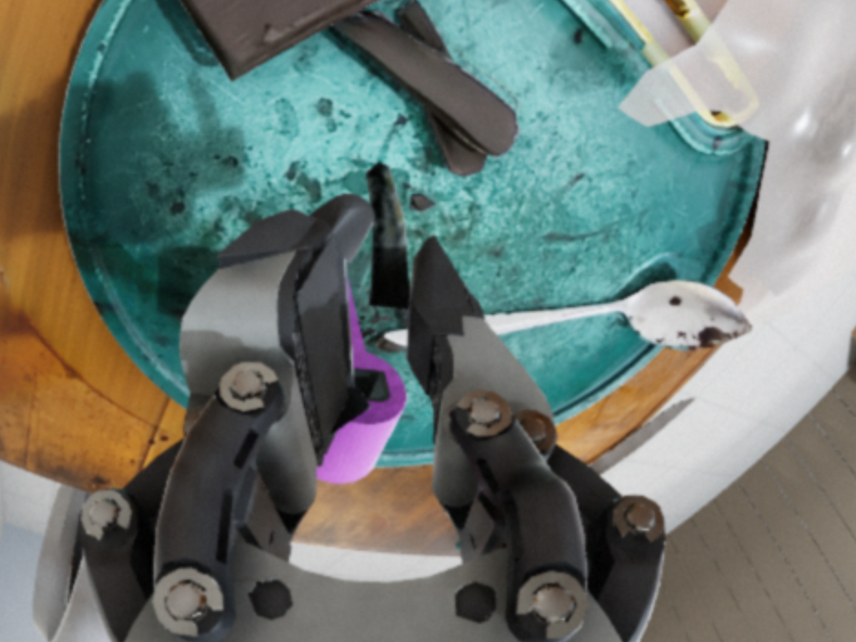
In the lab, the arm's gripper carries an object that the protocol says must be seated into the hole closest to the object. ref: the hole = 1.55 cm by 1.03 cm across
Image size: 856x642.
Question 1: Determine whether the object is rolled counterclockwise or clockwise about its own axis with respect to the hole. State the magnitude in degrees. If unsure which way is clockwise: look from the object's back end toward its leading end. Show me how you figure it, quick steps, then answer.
Across its leading end, its midline runs from x=369, y=302 to x=410, y=304
Matched to the hole, that would run from x=369, y=306 to x=410, y=300
So it's rolled about 16° clockwise
=> Clockwise, 16°
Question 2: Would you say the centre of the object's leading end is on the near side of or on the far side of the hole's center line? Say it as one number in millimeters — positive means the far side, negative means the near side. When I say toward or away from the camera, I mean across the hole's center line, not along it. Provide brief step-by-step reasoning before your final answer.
Leading end at x=389, y=303, hole at x=357, y=383
Gap along the axis ≈ 30.4 mm
Pushed straight in, it lands at x=357, y=382
Its miss has a component of 1.2 px to the far side
Scale that way ≈ 2.41 px/mm
Offset = 1.2 / 2.41 = 0.5 mm
=> 0.5
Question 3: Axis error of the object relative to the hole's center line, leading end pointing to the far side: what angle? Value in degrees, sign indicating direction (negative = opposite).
11
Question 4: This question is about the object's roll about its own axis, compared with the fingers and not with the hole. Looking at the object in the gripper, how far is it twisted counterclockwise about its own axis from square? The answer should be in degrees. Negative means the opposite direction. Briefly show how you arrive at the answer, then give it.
Across its leading end, its midline runs from x=369, y=302 to x=410, y=304
Square in the fingers, that would run from x=368, y=303 to x=410, y=302
So it's rolled about 6° clockwise
=> -6
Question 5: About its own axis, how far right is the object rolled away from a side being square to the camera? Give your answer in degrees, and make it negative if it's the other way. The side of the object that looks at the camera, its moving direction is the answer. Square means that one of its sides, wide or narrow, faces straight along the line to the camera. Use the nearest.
-9
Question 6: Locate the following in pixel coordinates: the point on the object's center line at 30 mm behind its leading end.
x=383, y=203
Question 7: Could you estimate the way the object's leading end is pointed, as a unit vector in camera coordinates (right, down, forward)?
[0.02, 0.82, 0.57]
